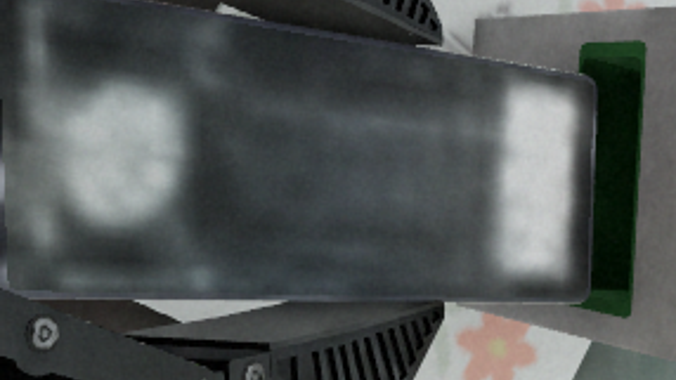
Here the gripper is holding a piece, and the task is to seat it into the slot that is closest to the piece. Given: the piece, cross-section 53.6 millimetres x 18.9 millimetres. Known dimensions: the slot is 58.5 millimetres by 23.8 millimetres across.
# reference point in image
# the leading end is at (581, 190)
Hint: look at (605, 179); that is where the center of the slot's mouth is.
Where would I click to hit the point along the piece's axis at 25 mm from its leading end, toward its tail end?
(480, 182)
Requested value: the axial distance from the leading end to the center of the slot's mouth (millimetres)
4.3
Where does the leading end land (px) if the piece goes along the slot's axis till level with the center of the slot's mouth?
(594, 192)
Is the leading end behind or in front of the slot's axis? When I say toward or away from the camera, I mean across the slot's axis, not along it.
behind
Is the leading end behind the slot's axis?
yes
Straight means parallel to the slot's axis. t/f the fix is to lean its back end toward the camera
true
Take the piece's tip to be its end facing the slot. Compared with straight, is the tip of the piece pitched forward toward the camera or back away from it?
The tip is pitched forward toward the camera.
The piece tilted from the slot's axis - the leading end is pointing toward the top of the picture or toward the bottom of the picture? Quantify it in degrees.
2 deg up
